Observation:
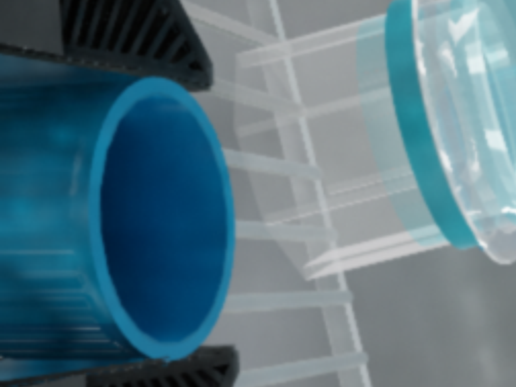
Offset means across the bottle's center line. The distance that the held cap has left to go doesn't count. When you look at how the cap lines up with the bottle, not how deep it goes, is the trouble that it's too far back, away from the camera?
Yes

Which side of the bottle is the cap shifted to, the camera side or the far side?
The far side, 4.6 mm.

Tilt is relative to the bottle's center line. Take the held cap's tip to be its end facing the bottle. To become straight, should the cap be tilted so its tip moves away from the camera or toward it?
It should be tilted so its tip moves away from the camera.

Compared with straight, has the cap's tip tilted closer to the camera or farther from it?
Closer to the camera.

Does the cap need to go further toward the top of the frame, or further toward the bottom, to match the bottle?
Further toward the top

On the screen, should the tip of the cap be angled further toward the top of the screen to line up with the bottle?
Yes
